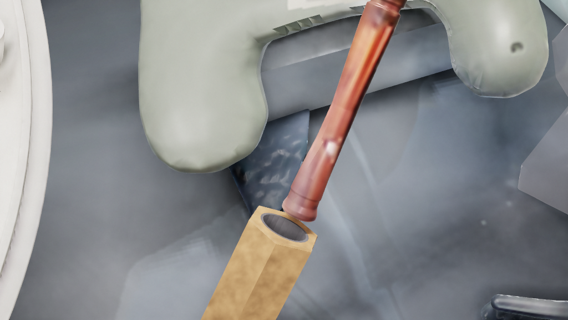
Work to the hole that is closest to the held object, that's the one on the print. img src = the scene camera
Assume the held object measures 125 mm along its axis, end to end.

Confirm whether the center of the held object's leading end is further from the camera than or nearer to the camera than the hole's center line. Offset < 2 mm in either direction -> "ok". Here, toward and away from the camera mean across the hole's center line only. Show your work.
Leading end at (297, 215), hole at (284, 227)
Gap along the axis ≈ 3.6 mm
Pushed straight in, it lands at (292, 225)
Its miss has a component of 5.6 px further from the camera
Scale that way ≈ 1.28 px/mm
Offset = 5.6 / 1.28 = 4.4 mm
So: further
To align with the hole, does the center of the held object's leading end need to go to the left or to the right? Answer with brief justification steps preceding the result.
Leading end at (297, 215), hole at (284, 227)
Gap along the axis ≈ 3.6 mm
Pushed straight in, it lands at (292, 225)
Its miss has a component of 6.0 px to the right
Scale that way ≈ 3.17 px/mm
Offset = 6.0 / 3.17 = 1.9 mm
So: left
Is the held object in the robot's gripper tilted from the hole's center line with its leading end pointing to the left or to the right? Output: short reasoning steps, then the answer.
Leading end at (297, 215)
50 mm back along its center line: (357, 70)
If it were straight, that would be at (368, 75)
The difference has a component of 12.1 px to the left
At about 3.4 px/mm, that's 12.1 / 3.4 = 3.6 mm
Its tail end leans asin(3.6 / 50) = 4° that way, so its leading end points to the right
So: right
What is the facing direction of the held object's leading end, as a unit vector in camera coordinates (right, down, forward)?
[-0.35, 0.88, 0.32]
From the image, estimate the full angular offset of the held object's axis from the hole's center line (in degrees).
4°
